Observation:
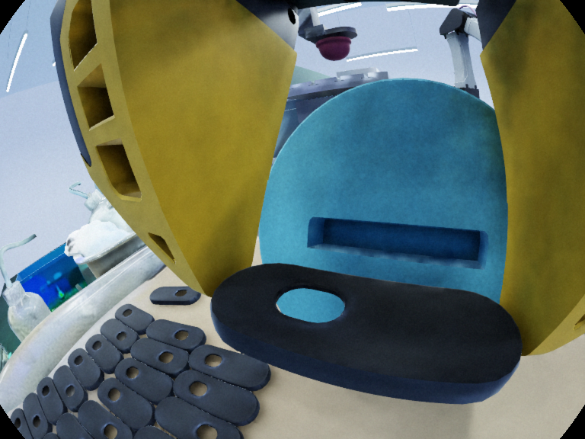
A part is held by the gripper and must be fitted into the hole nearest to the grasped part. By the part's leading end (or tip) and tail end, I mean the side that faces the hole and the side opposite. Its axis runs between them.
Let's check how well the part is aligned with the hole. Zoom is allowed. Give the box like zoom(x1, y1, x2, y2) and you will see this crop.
zoom(245, 99, 585, 439)
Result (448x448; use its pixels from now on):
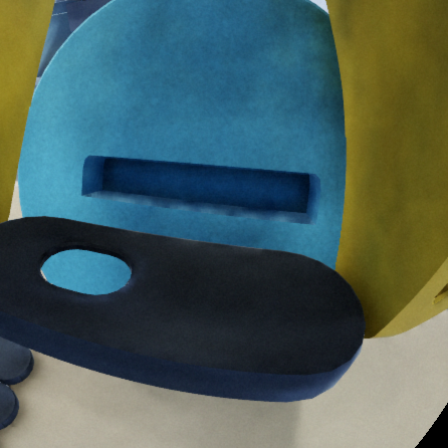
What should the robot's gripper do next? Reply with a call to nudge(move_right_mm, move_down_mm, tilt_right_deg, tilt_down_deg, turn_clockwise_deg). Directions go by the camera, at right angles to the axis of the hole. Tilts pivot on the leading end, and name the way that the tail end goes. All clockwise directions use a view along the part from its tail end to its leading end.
nudge(-1.3, -4.3, -6, -16, -3)
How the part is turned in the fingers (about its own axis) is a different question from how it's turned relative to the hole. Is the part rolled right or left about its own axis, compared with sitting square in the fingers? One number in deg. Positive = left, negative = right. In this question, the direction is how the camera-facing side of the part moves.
+1
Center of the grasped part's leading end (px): (169, 245)
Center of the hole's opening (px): (194, 187)
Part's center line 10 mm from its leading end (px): (155, 295)
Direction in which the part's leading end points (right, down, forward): [0.43, -0.32, 0.85]
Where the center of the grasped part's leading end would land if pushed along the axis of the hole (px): (199, 208)
